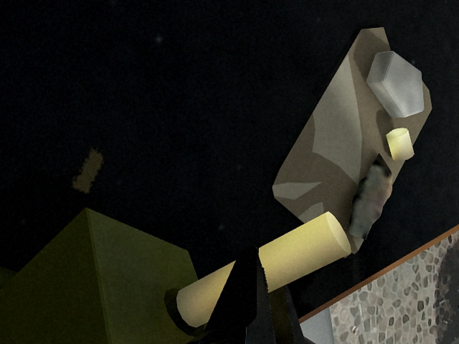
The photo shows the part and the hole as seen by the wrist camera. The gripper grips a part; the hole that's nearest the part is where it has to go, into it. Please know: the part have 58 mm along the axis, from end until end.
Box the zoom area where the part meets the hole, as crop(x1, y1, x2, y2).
crop(100, 134, 310, 344)
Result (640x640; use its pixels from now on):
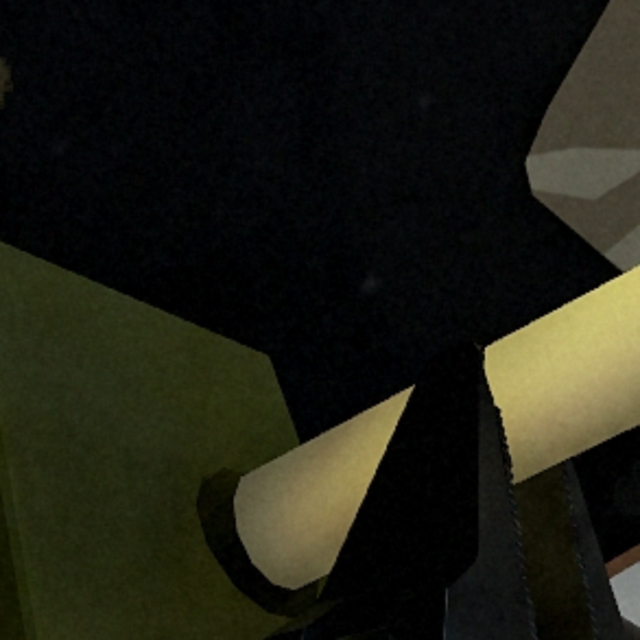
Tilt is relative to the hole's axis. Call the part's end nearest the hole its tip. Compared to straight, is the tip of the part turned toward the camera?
No
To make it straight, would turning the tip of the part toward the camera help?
Yes
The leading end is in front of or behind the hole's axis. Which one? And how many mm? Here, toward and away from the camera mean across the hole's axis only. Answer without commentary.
In front, 0.3 mm
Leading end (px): [275, 528]
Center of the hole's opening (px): [259, 541]
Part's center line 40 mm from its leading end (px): [571, 378]
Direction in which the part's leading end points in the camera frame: [-0.79, 0.49, 0.37]
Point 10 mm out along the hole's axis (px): [321, 490]
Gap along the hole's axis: 2.8 mm
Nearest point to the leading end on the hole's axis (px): [276, 527]
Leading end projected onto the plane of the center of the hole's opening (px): [258, 542]
